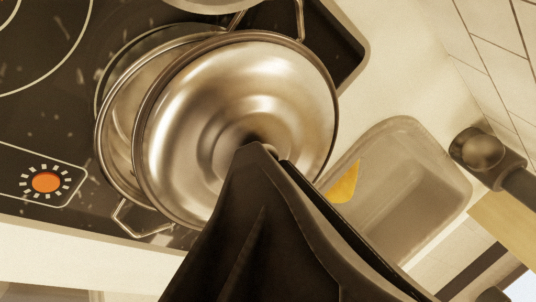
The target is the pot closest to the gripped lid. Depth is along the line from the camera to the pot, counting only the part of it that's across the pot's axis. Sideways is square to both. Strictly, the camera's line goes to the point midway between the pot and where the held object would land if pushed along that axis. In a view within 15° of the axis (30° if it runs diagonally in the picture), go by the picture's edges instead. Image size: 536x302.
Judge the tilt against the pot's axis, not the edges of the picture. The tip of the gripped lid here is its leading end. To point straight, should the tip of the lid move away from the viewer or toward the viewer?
toward

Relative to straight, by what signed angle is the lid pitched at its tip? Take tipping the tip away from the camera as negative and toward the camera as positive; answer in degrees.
-10°

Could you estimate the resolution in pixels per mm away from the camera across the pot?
1.7

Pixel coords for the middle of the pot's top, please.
[210, 137]

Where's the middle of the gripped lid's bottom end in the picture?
[245, 141]

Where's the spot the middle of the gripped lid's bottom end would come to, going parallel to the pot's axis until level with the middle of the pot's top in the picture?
[227, 114]

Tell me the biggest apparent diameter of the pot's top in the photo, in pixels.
218 px

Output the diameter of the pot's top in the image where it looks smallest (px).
172 px

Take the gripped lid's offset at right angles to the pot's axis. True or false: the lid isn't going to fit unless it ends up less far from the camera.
False

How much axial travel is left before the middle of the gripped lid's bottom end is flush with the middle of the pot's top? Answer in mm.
22.0 mm

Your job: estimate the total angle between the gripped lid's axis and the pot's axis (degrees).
10°
